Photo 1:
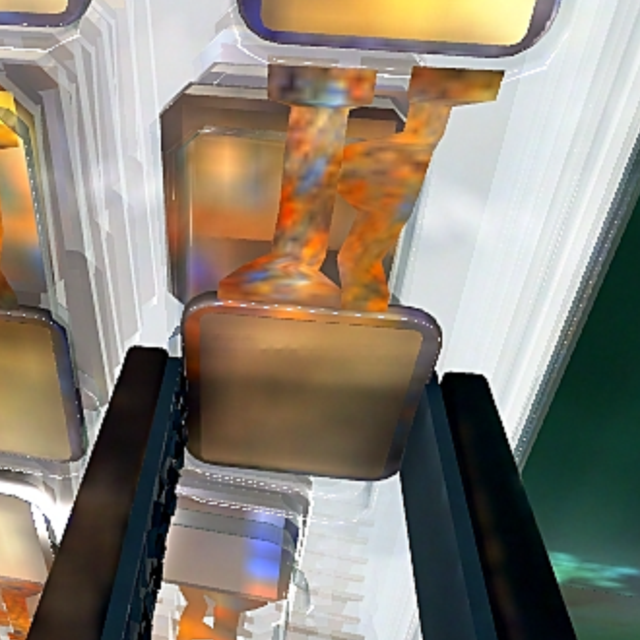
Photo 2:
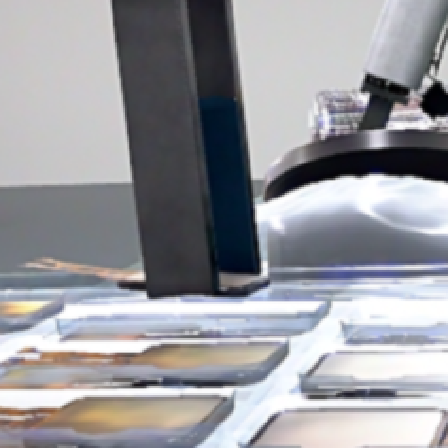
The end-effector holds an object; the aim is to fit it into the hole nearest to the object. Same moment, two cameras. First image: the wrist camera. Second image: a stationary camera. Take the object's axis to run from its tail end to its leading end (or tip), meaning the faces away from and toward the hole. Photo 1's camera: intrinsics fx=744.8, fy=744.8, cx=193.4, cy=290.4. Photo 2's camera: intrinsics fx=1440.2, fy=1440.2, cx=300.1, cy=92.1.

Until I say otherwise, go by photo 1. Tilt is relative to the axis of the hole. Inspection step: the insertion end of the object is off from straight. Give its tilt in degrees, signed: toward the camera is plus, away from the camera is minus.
4.6°
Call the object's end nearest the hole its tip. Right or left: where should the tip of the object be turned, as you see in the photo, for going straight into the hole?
right
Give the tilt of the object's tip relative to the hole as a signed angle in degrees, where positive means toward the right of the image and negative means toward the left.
-4.0°
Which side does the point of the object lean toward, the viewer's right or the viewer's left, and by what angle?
The viewer's left, 4.0°
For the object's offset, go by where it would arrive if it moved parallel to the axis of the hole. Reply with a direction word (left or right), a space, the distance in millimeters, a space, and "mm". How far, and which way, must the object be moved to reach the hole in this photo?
left 4 mm
